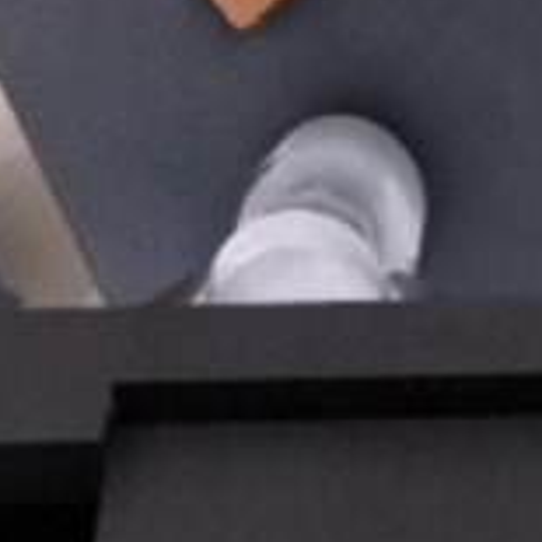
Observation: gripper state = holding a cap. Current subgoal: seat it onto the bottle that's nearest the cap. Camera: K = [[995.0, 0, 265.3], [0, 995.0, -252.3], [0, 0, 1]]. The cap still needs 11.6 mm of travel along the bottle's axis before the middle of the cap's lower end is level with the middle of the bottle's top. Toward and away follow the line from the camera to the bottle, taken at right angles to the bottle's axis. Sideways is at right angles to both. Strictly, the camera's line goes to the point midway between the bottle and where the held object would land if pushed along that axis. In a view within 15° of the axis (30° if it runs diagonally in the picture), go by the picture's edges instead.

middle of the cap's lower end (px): (297, 294)
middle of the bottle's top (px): (310, 270)
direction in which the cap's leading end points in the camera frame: [0.02, -0.04, 1.00]
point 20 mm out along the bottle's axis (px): (289, 321)
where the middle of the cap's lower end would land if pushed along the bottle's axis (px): (308, 266)
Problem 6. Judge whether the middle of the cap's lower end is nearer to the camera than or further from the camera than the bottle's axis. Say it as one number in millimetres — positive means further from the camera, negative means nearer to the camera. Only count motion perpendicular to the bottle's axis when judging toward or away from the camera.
0
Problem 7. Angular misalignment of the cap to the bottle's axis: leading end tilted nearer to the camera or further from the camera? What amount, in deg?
6° nearer
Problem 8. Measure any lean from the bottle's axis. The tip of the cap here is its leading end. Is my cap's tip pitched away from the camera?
No.
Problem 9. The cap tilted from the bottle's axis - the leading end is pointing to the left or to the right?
left
